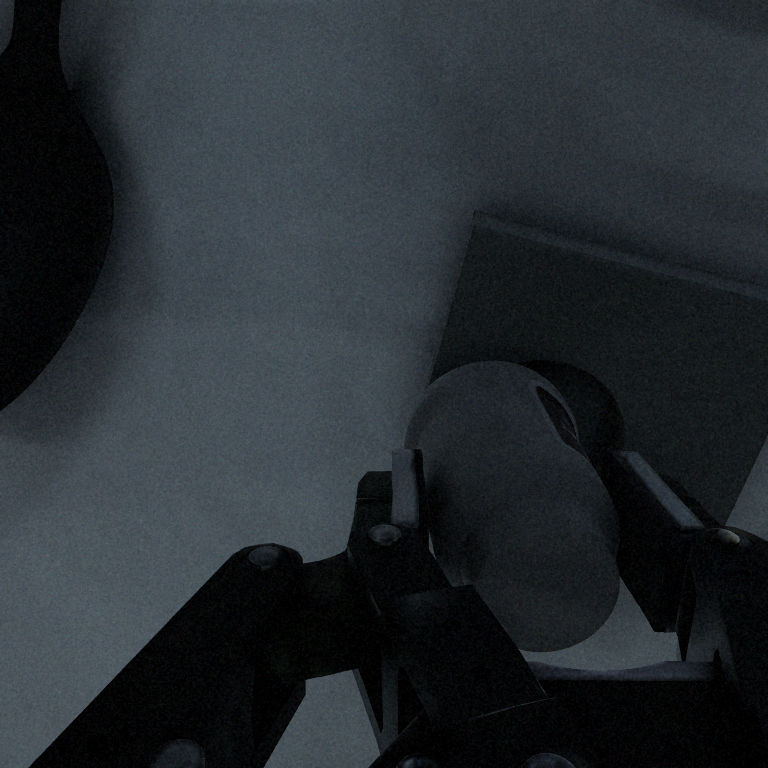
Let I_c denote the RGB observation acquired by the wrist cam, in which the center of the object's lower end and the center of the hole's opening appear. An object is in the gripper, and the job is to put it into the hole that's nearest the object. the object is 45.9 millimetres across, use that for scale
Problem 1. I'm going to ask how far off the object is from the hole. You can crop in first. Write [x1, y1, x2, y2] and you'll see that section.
[240, 270, 670, 700]
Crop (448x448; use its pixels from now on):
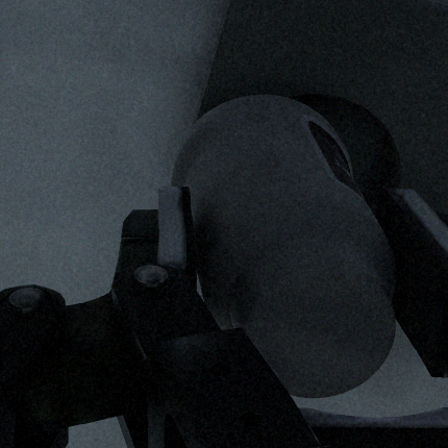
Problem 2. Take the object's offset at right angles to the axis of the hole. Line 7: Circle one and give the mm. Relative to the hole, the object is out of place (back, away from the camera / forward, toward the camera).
Forward, toward the camera, 7 mm
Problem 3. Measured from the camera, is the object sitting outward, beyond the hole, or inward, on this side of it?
Inward
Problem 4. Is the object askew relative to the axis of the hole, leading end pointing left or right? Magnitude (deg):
left, 7 deg
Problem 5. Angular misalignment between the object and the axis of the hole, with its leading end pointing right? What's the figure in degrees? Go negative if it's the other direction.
-7
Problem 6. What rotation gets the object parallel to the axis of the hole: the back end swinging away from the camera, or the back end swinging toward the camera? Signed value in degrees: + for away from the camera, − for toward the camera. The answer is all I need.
1
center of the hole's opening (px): [311, 176]
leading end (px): [257, 178]
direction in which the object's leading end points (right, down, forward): [0.00, -0.30, 0.95]
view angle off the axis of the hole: 24 deg
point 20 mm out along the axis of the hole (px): [317, 209]
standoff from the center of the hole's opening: 13 mm
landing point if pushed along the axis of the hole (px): [257, 159]
